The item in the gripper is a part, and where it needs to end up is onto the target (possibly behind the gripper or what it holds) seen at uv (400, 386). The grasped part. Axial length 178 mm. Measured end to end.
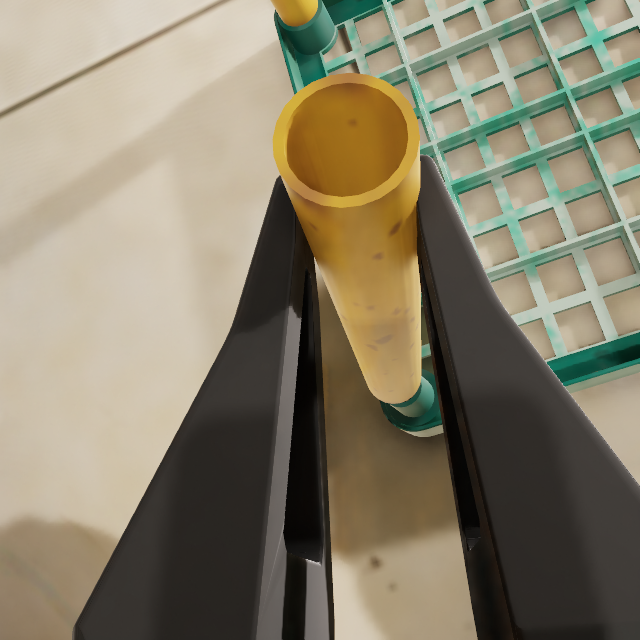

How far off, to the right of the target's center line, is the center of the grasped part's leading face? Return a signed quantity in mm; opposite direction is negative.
-0.2
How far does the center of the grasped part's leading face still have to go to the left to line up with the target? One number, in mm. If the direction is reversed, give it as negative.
-0.2
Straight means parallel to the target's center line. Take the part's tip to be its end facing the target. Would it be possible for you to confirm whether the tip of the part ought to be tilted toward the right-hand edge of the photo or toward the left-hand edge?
It ought to be tilted toward the right-hand edge.
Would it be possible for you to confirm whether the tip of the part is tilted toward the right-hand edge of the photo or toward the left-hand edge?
It is tilted toward the left-hand edge.
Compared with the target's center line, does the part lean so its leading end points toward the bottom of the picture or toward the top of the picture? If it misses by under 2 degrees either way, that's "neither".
neither
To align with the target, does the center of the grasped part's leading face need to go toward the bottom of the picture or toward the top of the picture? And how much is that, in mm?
1.8 mm down
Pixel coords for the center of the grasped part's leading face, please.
(393, 376)
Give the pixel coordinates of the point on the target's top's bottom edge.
(401, 407)
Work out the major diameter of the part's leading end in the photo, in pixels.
55
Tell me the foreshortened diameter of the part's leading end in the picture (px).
54
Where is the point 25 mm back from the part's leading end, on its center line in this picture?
(390, 362)
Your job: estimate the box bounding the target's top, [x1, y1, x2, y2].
[380, 365, 421, 407]
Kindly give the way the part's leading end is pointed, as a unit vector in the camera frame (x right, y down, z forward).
[0.13, 0.25, 0.96]
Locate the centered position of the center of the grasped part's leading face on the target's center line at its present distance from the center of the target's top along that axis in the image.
(394, 381)
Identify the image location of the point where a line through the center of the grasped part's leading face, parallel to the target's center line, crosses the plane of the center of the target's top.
(400, 381)
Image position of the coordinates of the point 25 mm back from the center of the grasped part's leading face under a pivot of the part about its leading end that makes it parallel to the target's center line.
(375, 361)
